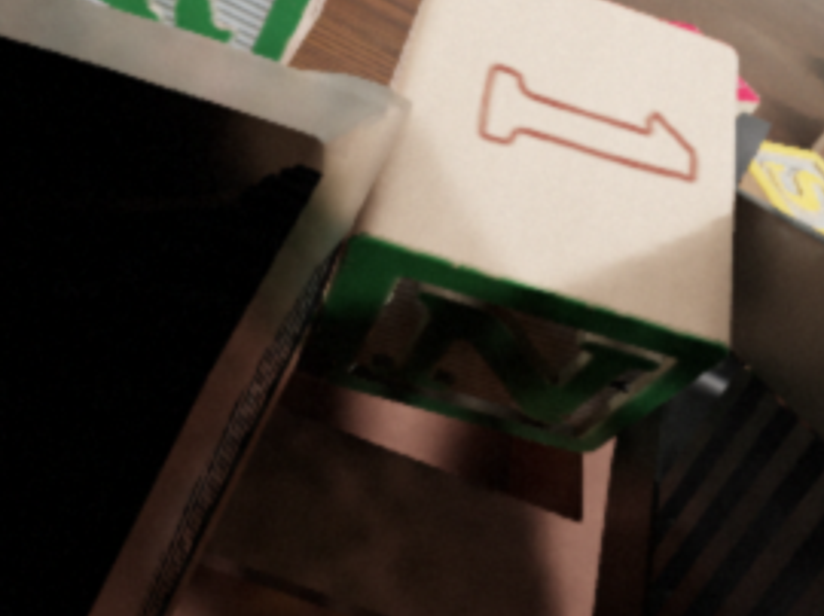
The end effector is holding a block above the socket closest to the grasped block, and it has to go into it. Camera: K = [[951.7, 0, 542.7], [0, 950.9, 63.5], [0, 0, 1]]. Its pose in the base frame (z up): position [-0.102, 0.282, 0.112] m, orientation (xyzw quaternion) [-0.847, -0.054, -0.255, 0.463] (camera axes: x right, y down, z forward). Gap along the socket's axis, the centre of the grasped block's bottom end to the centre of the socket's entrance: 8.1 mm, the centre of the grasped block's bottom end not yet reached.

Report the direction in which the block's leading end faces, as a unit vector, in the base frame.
[0.19, 0.33, -0.92]
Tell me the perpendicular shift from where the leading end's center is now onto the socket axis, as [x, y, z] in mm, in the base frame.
[0.1, 0.6, 0.0]
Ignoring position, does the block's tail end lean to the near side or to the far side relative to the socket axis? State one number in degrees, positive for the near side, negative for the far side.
23
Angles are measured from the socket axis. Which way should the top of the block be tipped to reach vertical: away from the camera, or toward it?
away
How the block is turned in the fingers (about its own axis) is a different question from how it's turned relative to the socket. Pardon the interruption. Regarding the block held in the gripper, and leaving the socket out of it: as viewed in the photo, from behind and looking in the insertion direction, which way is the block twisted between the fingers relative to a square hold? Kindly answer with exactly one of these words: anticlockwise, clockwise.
anticlockwise
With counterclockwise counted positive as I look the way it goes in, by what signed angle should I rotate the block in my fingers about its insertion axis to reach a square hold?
-3°
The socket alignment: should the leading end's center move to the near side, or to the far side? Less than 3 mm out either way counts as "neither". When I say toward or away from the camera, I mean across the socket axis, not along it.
neither
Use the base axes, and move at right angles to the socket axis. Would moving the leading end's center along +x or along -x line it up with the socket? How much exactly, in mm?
0.1 mm +x
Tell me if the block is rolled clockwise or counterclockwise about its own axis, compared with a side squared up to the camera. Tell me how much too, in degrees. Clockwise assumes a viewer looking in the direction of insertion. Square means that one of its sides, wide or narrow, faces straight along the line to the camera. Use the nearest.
20 degrees counterclockwise
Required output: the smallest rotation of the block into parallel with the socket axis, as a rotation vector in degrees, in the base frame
[-20, 11, 0]
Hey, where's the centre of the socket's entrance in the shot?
(442, 319)
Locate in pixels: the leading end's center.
(476, 274)
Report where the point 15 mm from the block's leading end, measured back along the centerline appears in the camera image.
(521, 208)
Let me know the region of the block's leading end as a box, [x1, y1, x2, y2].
[292, 116, 620, 457]
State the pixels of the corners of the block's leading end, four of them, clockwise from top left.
(378, 116), (620, 196), (589, 457), (292, 375)
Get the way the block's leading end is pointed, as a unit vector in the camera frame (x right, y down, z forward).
[-0.33, 0.57, 0.75]
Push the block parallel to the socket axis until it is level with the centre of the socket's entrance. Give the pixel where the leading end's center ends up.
(442, 324)
